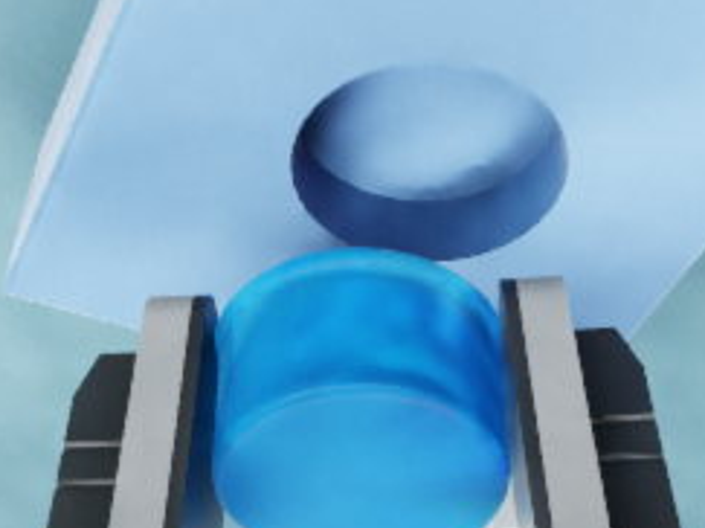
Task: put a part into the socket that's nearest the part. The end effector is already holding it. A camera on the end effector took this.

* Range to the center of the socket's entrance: 16.4 cm
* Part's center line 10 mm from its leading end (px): [361, 422]

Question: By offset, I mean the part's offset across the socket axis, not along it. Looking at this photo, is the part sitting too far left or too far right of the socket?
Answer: It's sitting too far left.
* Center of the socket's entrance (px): [429, 167]
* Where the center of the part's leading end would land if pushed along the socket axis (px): [358, 207]
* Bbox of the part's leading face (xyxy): [213, 242, 506, 436]
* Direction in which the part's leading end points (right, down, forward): [-0.01, -0.54, 0.84]

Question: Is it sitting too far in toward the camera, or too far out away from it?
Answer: Too far out away from it

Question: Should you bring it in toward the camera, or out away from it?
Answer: In toward the camera
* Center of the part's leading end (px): [359, 345]
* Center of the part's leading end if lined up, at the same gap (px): [438, 304]
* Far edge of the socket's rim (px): [431, 263]
